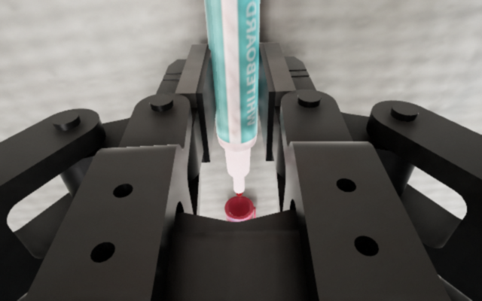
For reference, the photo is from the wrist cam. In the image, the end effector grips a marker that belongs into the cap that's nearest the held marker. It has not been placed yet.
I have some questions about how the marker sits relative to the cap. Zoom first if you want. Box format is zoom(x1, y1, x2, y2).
zoom(200, 130, 300, 230)
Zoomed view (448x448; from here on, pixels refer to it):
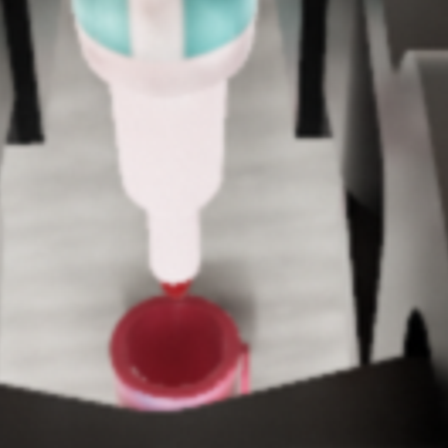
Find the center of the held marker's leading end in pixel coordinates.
[176, 292]
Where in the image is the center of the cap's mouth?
[175, 343]
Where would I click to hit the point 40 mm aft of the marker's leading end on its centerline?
[165, 16]
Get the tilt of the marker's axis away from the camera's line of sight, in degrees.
38 degrees
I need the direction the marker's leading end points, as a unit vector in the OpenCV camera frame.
[0.02, 0.73, 0.69]
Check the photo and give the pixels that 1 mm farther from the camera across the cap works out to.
7.0
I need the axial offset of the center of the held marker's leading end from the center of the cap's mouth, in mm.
12 mm
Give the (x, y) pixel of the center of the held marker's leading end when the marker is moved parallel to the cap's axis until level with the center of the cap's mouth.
[179, 355]
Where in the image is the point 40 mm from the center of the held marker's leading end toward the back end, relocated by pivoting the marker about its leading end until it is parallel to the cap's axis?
[161, 15]
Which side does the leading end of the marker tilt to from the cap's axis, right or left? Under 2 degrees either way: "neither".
neither
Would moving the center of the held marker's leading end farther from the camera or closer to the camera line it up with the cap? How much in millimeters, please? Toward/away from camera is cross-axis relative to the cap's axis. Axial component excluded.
farther, 2 mm
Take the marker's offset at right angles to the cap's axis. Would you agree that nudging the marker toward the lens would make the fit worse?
Yes
